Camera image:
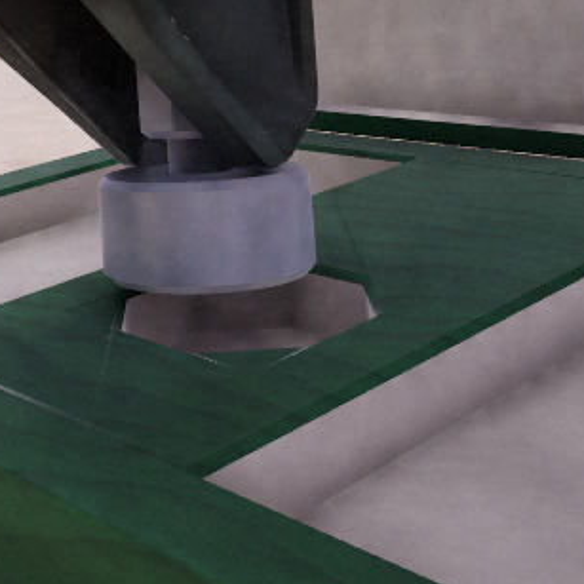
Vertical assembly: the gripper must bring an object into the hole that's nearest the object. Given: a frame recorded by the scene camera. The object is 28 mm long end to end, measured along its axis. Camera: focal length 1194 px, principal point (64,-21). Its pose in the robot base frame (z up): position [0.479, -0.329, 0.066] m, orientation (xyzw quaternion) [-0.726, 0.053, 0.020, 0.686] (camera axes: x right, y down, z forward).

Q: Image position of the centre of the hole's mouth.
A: (244,301)

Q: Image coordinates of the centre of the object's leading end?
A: (209,272)

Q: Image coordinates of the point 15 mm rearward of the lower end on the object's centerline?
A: (200,150)

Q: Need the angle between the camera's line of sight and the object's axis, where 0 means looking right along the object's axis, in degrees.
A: 79°

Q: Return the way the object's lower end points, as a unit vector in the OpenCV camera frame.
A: [0.07, 1.00, -0.06]

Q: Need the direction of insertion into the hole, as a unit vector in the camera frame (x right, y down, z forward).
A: [0.10, 0.99, 0.06]

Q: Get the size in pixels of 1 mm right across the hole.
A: 8.5

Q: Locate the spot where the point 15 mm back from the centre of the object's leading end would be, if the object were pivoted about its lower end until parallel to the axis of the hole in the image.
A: (197,152)

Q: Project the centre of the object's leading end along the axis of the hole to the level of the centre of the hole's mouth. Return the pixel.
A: (211,290)

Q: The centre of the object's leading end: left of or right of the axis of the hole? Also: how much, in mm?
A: left, 3.8 mm

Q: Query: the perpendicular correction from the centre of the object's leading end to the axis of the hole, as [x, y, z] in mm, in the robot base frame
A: [3.1, -5.1, 0.0]

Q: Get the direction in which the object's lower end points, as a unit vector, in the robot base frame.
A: [-0.04, -0.11, -0.99]

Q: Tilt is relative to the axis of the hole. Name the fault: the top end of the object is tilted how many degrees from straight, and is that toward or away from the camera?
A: 7 degrees away from the camera

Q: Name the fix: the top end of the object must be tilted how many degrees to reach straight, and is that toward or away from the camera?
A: 7 degrees toward the camera

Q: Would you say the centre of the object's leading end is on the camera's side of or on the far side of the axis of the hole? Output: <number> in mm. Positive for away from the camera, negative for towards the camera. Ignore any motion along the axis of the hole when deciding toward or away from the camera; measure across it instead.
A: 4.6

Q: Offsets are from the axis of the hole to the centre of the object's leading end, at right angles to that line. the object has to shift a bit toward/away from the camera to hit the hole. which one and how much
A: toward, 4.6 mm

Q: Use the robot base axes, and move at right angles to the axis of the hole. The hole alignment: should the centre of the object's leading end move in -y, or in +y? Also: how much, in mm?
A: -y, 5.1 mm
